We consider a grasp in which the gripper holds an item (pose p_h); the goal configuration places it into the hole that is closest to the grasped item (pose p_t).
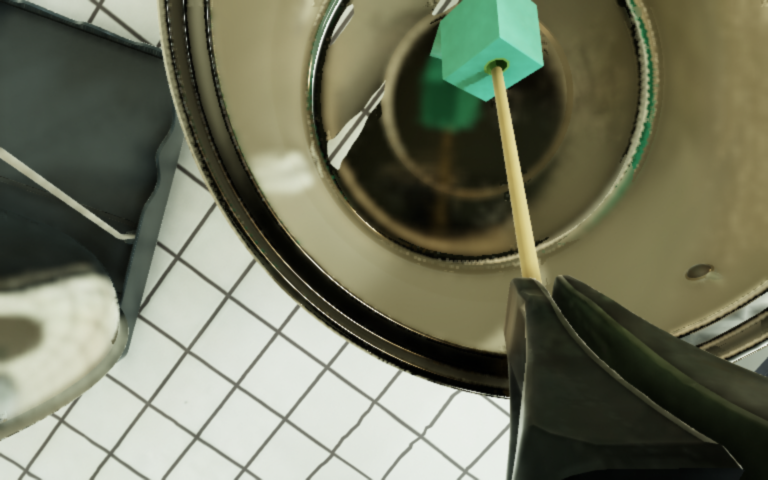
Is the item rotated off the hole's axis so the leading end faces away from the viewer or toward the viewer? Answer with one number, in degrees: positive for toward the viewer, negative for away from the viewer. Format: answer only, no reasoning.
-10
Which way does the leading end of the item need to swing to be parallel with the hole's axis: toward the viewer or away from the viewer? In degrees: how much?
toward, 10 degrees
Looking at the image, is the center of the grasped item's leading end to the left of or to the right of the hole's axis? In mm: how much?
left, 0.2 mm
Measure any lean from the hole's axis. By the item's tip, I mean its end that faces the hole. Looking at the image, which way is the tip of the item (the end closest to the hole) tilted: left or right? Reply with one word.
left
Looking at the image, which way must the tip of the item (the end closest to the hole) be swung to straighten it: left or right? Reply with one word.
right
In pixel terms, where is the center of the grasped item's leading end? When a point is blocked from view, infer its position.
[496, 70]
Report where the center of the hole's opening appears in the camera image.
[496, 66]
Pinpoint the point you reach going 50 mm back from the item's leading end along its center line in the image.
[513, 173]
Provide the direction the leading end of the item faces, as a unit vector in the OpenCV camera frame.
[0.00, -0.90, 0.43]
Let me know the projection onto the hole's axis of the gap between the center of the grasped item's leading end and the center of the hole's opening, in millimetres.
2.1 mm
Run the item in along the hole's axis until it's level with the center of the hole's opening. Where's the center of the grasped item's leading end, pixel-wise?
[496, 66]
